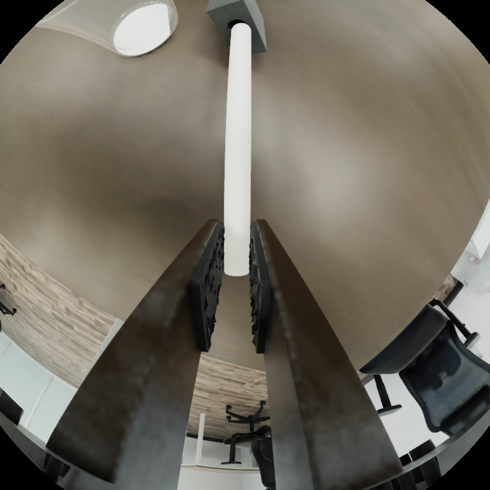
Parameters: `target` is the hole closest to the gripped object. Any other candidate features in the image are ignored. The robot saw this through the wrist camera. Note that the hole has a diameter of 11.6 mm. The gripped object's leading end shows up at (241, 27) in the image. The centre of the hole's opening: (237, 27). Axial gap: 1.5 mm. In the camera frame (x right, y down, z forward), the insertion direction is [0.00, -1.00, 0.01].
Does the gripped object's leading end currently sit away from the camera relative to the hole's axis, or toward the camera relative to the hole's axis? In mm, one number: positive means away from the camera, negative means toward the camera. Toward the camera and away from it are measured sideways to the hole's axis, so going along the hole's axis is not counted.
-0.5
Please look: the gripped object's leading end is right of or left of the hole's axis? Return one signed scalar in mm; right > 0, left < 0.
+2.3
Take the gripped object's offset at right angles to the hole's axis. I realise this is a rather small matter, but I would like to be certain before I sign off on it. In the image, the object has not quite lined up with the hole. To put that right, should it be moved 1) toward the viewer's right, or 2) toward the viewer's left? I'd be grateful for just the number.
2
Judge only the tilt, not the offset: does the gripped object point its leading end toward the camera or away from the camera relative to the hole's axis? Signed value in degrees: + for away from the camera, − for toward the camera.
-10
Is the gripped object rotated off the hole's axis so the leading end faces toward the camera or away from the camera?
toward
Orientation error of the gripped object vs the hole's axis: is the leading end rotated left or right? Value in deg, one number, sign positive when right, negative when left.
0
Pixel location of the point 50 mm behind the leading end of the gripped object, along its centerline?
(239, 92)
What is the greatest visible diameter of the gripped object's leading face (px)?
18 px
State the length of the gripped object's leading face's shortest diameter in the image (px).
11 px
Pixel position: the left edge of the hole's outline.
(226, 27)
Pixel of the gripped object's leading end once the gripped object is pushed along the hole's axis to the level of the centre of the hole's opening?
(241, 26)
